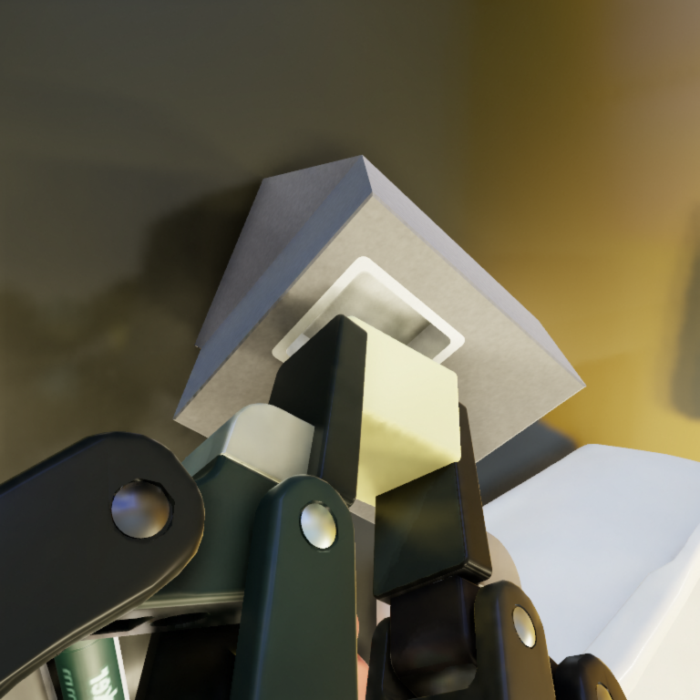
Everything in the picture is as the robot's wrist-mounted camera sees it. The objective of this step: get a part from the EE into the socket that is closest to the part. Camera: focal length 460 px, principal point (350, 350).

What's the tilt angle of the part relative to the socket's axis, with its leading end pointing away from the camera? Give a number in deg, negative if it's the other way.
-9

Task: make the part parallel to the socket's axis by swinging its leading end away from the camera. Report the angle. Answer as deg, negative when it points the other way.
9

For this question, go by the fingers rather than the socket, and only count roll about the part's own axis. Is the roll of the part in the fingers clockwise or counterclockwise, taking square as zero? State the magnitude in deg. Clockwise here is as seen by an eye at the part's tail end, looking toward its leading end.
9° counterclockwise

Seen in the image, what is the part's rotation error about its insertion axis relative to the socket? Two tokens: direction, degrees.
anticlockwise 9

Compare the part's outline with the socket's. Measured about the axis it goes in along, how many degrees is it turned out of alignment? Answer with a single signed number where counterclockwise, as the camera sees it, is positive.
+9 degrees

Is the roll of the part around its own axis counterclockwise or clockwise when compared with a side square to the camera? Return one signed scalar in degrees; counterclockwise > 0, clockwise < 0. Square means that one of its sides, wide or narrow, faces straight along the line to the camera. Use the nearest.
-28

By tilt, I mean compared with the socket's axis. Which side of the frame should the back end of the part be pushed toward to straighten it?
Right

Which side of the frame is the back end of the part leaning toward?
Left

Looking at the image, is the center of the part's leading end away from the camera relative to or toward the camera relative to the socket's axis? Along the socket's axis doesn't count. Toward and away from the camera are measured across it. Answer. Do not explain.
away
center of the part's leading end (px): (370, 377)
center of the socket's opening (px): (368, 346)
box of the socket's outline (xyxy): [283, 268, 453, 410]
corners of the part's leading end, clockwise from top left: (349, 310), (460, 372), (387, 429), (289, 382)
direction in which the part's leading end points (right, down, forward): [0.13, -0.70, 0.70]
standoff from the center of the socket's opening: 8 mm
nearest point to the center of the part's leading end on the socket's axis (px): (371, 367)
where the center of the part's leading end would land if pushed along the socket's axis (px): (368, 356)
